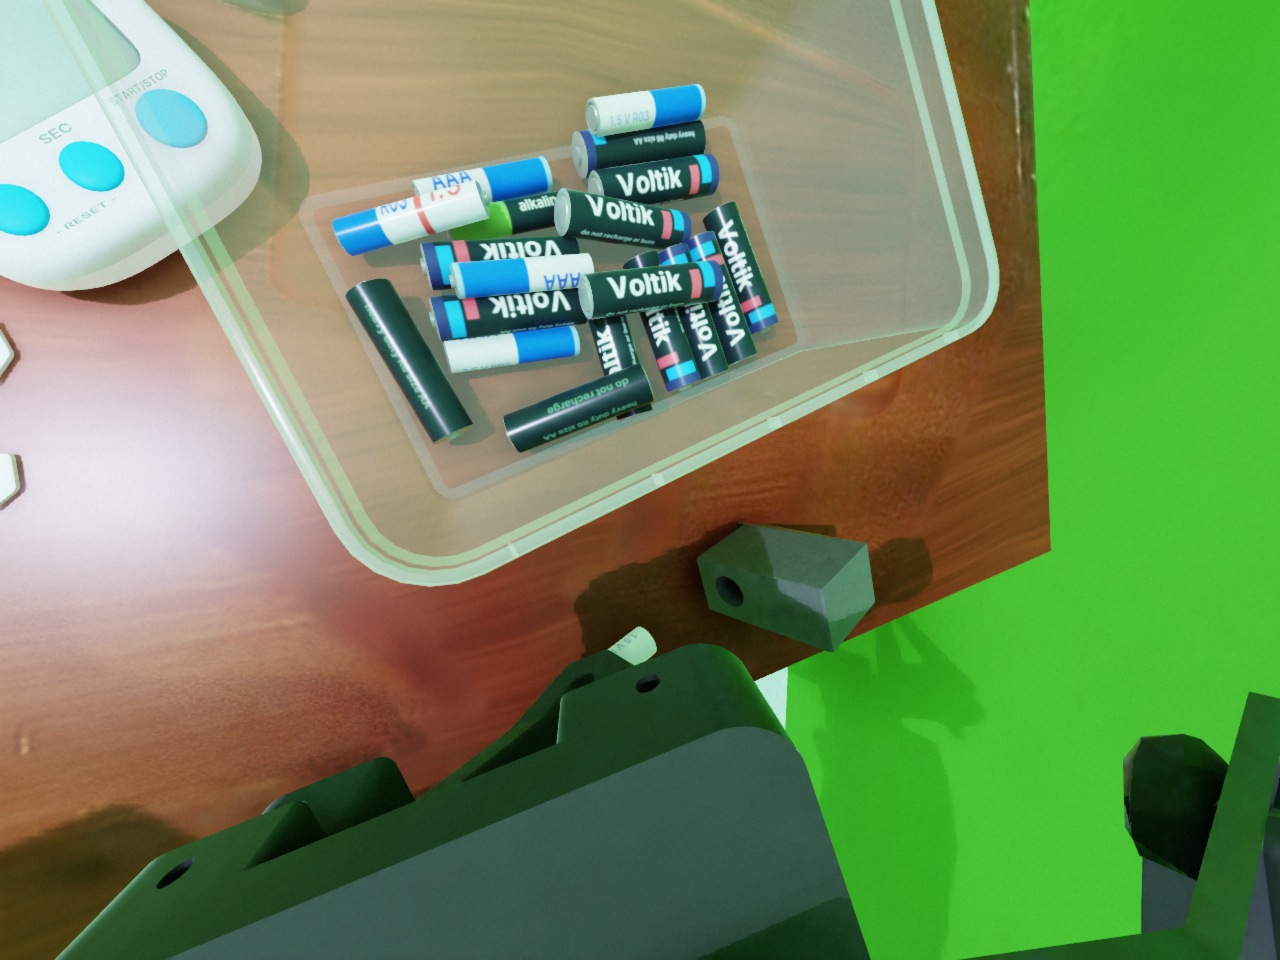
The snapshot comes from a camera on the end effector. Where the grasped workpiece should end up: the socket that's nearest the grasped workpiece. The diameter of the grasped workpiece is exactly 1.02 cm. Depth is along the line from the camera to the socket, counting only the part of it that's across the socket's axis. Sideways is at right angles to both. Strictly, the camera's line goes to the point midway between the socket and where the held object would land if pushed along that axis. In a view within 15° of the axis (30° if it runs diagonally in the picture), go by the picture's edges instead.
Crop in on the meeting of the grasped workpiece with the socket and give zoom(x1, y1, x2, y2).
zoom(600, 530, 770, 700)
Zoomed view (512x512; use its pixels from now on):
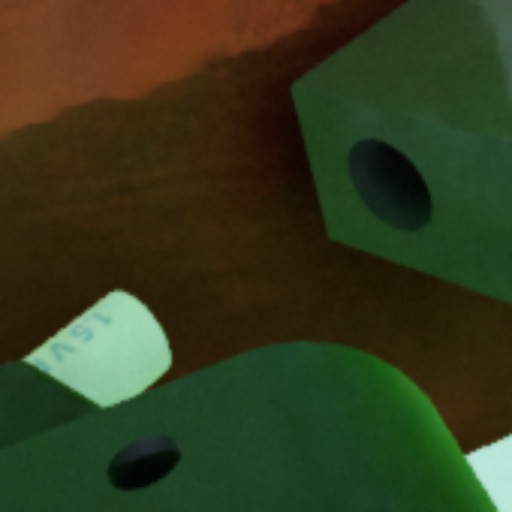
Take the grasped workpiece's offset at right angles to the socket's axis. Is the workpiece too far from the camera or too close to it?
Too far from the camera, by 5.7 mm.
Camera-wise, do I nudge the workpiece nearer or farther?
nearer
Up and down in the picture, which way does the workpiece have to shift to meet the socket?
Down
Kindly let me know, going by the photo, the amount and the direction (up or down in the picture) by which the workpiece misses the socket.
Up, 5.0 mm
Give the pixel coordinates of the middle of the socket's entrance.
[388, 185]
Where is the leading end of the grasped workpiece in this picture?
[141, 328]
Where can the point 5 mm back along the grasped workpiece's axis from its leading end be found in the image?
[108, 355]
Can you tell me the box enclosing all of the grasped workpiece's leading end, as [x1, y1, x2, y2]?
[110, 288, 174, 369]
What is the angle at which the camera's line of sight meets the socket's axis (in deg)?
53
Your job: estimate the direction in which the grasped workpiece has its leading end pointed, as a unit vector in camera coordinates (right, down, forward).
[0.73, -0.37, 0.58]
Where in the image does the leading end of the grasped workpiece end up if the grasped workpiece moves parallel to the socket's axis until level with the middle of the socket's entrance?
[341, 169]
